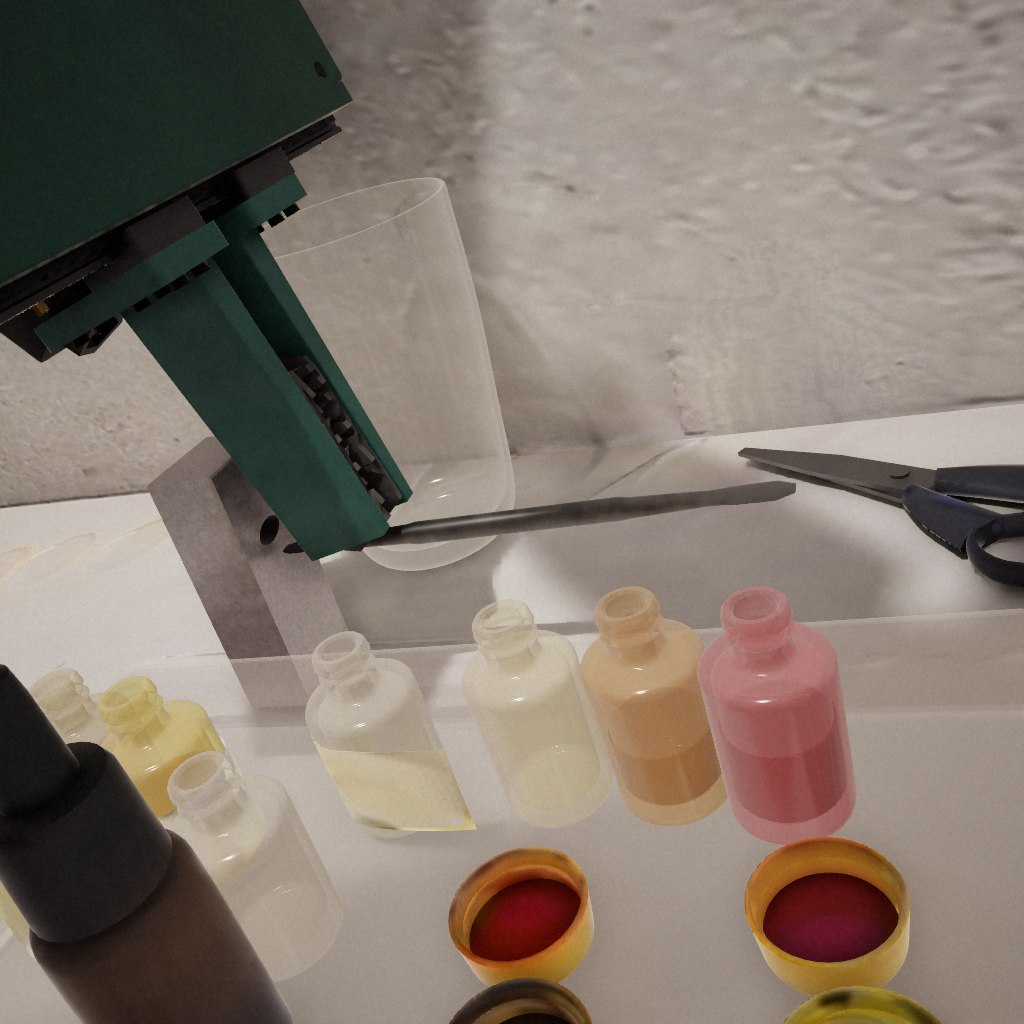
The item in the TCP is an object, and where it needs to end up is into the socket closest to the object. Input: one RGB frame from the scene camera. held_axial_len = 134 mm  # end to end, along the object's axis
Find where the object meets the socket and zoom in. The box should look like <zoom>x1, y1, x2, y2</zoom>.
<zoom>240, 470, 360, 590</zoom>
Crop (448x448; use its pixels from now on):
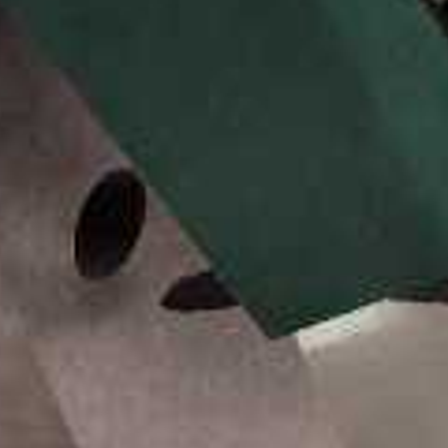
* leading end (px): (172,292)
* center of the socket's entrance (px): (110,224)
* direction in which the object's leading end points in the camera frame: [-0.91, 0.11, 0.39]
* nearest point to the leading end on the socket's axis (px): (137,221)
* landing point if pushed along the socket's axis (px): (145,295)
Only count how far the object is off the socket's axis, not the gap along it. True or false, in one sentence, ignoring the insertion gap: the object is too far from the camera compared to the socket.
True, it is too far from the camera.
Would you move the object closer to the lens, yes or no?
Yes
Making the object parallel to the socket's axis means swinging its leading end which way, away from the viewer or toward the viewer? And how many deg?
1 degree toward
